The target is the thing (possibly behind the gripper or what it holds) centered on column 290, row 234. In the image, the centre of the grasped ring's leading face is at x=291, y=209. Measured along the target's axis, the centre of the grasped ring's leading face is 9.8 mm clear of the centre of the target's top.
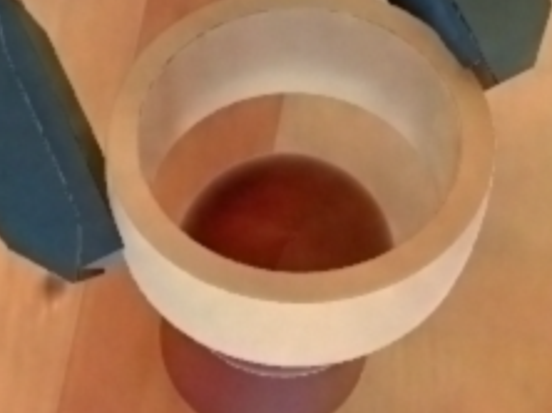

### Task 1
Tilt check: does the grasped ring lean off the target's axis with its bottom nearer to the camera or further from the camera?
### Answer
Nearer
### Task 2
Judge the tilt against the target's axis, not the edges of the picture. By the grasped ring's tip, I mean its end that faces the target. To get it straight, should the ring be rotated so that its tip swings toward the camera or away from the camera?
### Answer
Away from the camera
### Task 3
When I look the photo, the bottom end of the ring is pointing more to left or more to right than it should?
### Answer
right
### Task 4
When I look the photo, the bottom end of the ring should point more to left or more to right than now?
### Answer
left
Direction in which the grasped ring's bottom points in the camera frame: [0.09, 0.46, 0.88]
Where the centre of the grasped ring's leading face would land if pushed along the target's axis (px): x=286, y=230
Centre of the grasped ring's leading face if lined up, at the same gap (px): x=296, y=213
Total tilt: 16°
